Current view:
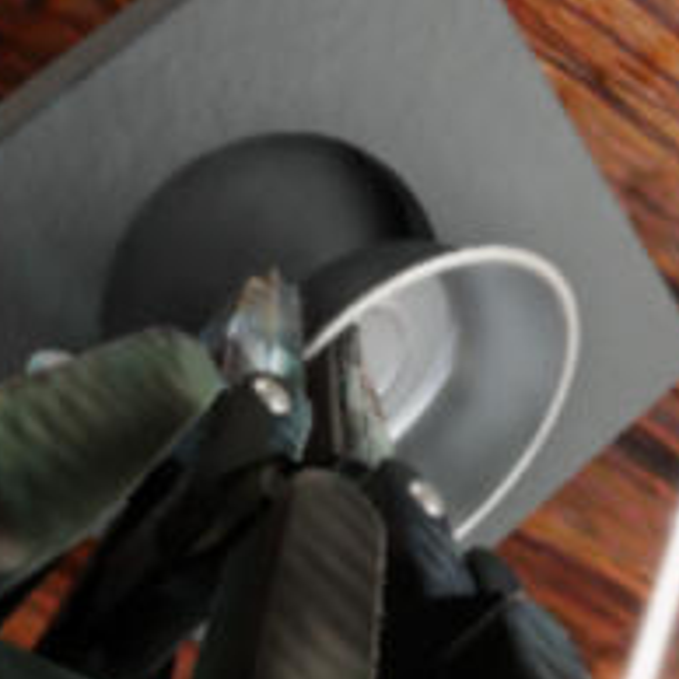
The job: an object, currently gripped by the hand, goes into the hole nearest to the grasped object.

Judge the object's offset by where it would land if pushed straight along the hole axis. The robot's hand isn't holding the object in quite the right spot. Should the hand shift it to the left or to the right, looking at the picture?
It should shift it to the left.
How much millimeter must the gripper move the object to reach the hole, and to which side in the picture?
8 mm to the left
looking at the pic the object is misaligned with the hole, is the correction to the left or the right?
to the left
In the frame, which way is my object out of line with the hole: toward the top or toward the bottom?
bottom
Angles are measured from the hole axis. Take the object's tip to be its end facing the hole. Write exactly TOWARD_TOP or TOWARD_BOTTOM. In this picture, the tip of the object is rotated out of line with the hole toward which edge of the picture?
TOWARD_TOP
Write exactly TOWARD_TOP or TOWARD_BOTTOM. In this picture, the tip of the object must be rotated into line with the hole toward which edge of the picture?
TOWARD_BOTTOM
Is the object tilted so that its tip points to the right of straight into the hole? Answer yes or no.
no
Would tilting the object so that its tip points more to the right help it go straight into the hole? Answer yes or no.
yes
